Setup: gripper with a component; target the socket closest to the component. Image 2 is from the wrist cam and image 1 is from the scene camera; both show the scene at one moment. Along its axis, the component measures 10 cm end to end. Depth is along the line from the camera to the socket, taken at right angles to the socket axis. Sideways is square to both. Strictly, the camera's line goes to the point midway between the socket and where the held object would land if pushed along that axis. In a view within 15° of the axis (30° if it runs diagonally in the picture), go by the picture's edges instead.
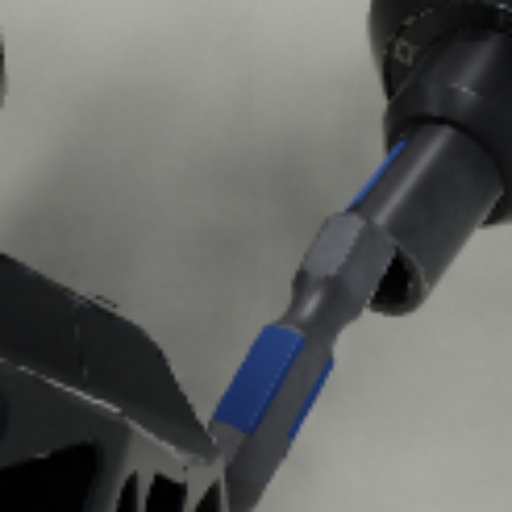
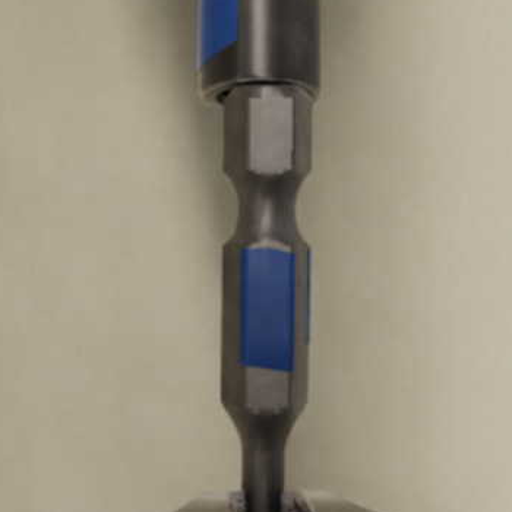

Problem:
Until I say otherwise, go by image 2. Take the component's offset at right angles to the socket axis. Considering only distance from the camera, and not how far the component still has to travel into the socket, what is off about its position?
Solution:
It is too close to the camera

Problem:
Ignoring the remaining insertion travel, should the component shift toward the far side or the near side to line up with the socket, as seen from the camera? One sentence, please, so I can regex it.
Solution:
It should shift toward the far side.

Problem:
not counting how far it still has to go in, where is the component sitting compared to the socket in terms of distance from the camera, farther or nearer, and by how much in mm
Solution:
nearer, 4.8 mm

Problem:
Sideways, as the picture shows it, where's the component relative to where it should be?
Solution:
Too far right

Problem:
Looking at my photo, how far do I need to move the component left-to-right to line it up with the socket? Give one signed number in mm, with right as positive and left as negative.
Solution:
-0.6 mm

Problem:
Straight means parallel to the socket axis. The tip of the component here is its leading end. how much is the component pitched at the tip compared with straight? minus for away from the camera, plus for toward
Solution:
+11°

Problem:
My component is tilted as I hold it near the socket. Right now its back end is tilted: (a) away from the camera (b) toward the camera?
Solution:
a

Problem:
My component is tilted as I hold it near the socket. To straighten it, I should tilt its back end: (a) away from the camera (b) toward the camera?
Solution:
b
